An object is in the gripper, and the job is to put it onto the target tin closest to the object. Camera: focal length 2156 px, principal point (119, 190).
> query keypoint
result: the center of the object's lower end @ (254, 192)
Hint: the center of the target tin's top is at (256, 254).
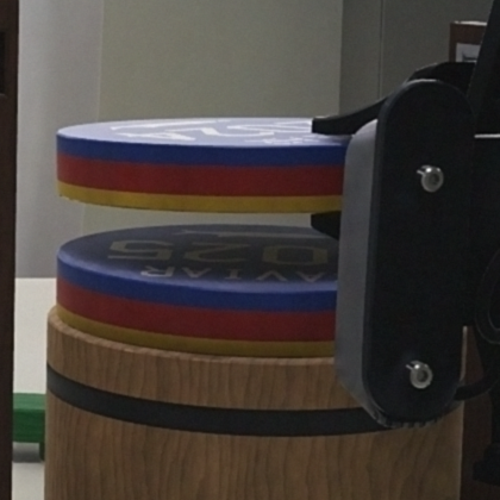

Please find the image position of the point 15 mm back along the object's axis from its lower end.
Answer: (254, 146)
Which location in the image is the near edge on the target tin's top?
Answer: (255, 291)
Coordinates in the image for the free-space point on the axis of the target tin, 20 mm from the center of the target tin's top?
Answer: (258, 192)
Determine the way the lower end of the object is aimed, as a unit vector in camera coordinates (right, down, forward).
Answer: [0.00, 1.00, 0.10]
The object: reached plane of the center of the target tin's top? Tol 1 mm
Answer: No
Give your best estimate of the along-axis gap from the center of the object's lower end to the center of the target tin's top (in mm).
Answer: 19
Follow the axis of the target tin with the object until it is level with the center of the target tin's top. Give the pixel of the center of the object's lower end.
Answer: (252, 249)
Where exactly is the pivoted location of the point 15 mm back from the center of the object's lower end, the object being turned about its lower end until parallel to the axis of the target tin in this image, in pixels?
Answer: (255, 146)
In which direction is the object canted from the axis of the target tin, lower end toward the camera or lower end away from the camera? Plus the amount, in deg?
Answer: 2 deg toward
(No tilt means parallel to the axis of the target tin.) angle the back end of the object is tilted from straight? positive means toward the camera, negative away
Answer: -2°
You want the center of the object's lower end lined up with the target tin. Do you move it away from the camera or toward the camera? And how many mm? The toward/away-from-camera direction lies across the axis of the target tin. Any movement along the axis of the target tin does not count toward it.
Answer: Unclear from this view: probably between 16 mm toward and 6 mm toward. A closer look or another angle would help.
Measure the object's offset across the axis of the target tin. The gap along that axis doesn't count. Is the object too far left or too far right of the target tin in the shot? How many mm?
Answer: Left, 1 mm
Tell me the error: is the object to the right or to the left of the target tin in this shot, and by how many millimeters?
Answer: To the left, 1 millimeter
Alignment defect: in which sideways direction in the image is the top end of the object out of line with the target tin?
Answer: Left
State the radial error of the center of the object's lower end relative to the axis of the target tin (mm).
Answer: 10
